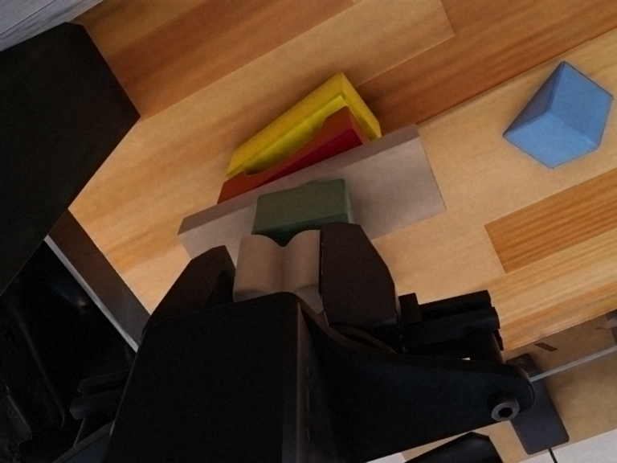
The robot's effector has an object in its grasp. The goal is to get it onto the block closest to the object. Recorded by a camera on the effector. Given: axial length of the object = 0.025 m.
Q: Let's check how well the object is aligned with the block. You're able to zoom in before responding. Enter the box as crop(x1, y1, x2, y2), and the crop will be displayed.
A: crop(150, 100, 420, 370)
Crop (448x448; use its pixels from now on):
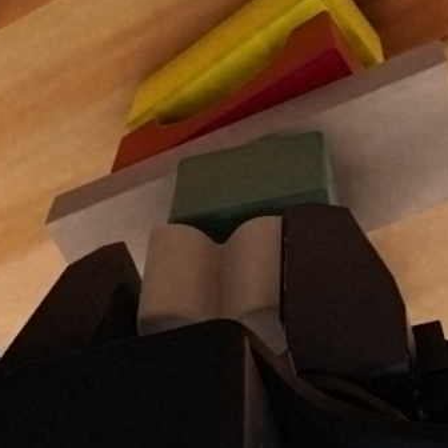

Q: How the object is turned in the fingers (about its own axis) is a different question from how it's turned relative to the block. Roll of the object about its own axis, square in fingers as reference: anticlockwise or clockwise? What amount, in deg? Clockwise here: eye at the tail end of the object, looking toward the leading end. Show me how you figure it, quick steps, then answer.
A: Across its leading end, its midline runs from x=156, y=279 to x=294, y=271
Square in the fingers, that would run from x=159, y=291 to x=292, y=259
So it's rolled about 12° clockwise
Answer: 12° clockwise

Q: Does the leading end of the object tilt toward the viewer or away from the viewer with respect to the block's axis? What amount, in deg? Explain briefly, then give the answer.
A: Leading end at x=225, y=275
10 mm back along its center line: x=224, y=310
If it were straight, that would be at x=222, y=306
The difference has a component of 4.7 px away from the viewer
At about 5.06 px/mm, that's 4.7 / 5.06 = 0.9 mm
Its tail end leans asin(0.9 / 10) = 5° that way, so its leading end points toward the viewer
Answer: 5° toward

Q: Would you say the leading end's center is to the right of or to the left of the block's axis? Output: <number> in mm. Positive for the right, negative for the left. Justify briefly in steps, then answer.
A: Leading end at x=225, y=275, block at x=261, y=276
Gap along the axis ≈ 4.9 mm
Pushed straight on, it lands at x=226, y=261
Its miss has a component of 36.1 px to the left
Scale that way ≈ 5.54 px/mm
Offset = 36.1 / 5.54 = 6.5 mm
Answer: -6.5

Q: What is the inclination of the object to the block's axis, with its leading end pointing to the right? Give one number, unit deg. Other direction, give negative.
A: -1

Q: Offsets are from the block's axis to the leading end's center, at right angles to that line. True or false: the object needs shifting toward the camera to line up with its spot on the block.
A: False

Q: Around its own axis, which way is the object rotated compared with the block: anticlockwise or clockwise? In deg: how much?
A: 8° clockwise
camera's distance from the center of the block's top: 18.6 cm
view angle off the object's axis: 36°
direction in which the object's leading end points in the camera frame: [-0.01, -0.55, 0.84]
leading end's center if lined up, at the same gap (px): x=261, y=291
